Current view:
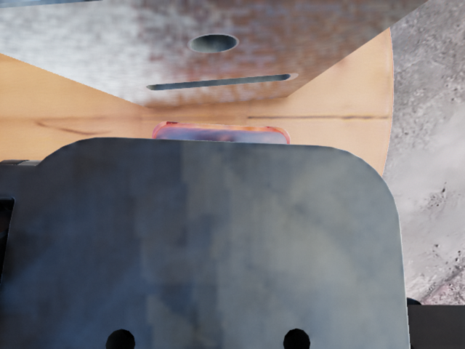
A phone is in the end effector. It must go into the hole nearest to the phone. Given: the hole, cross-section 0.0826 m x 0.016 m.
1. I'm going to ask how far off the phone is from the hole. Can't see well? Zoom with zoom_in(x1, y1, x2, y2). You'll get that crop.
zoom_in(90, 0, 360, 270)
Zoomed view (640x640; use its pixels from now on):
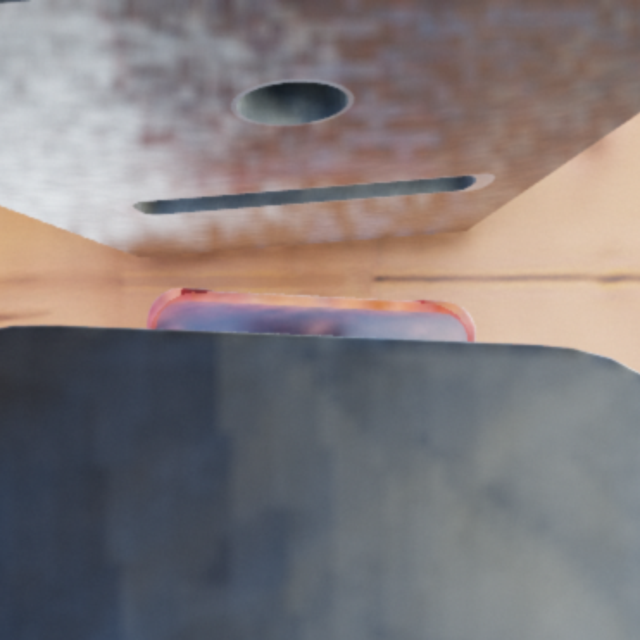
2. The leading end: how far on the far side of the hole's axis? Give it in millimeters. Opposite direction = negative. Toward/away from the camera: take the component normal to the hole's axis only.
-5.0
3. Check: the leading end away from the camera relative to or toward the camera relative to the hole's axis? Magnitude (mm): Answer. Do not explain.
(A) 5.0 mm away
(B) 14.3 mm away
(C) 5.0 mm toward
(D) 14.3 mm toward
C
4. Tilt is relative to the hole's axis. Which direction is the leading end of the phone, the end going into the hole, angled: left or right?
right
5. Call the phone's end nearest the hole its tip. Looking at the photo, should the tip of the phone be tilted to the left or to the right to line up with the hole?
To the left.
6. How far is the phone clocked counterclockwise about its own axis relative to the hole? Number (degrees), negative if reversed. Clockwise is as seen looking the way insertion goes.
-2
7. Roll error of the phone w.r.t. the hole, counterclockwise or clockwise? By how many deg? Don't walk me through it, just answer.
2° clockwise
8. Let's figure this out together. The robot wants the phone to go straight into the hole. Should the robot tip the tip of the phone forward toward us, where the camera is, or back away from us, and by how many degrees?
Forward toward us, 2 degrees.
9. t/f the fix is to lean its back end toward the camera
false
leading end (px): [316, 294]
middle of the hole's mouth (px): [306, 196]
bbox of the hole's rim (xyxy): [135, 177, 474, 214]
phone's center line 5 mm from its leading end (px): [315, 315]
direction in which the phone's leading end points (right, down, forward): [0.05, -0.99, -0.11]
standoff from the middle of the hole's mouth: 24.0 mm
